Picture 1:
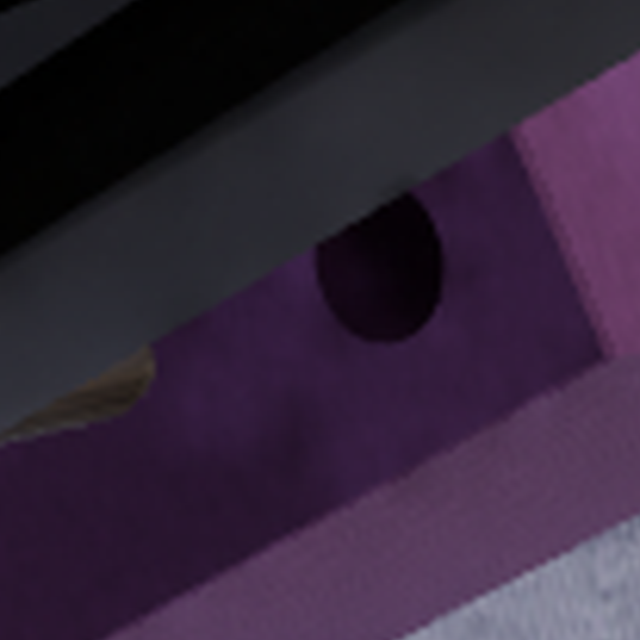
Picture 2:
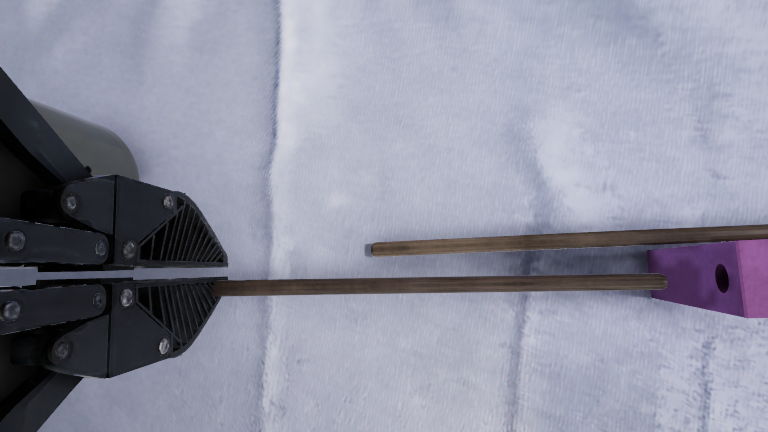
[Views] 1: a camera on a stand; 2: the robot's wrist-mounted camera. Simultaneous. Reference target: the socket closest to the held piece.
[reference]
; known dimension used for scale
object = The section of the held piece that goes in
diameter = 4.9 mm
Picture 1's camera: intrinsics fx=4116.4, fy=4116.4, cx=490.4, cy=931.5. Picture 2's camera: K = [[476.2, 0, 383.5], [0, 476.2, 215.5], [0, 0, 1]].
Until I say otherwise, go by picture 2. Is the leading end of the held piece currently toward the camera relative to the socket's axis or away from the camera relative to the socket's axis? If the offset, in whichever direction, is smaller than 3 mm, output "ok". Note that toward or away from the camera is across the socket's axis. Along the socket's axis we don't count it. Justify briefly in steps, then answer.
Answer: Picture 2: leading end at x=666, y=281, socket at x=721, y=278
Picture 1: leading end at x=130, y=360, socket at x=378, y=261
Let g be the gap along the axis, d the offset away from picture 2's camera, and s the offset downward in picture 2
s ≈ 0.3 mm
In picture 2 it looks 12.7 mm out along the axis: 0.93 g + 0.36 d = 12.7
In picture 1 it looks 11.6 mm out along the axis: 0.63 g + 0.73 d - 0.25 s = 11.6
Solving: g = 11.2 mm, d = 6.3 mm
Final answer: away
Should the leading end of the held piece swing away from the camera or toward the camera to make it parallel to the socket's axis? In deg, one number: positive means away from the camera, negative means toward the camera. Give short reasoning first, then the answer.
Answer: If it were straight, the held piece would be seen about 73° from end-on
It's seen about 80° from end-on
Its back end leans 80 - 73 = 7° away from the camera, so its leading end points toward the camera
Final answer: 7
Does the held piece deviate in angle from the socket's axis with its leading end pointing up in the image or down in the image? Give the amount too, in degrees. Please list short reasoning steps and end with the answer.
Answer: Leading end at x=666, y=281
50 mm back along its center line: x=483, y=284
If it were straight, that would be at x=482, y=287
The difference has a component of 3.1 px up in the image
At about 3.3 px/mm, that's 3.1 / 3.3 = 0.9 mm
Its back end leans asin(0.9 / 50) = 1° that way, so its leading end points down in the image
Final answer: 1 degree down
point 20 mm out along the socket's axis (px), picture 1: x=80, y=313
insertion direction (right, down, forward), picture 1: [0.60, -0.23, 0.76]
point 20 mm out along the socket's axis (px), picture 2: x=637, y=281
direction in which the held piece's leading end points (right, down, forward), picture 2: [0.94, -0.06, -0.34]
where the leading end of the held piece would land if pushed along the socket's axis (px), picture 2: x=711, y=279
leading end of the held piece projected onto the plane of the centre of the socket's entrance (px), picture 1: x=289, y=330
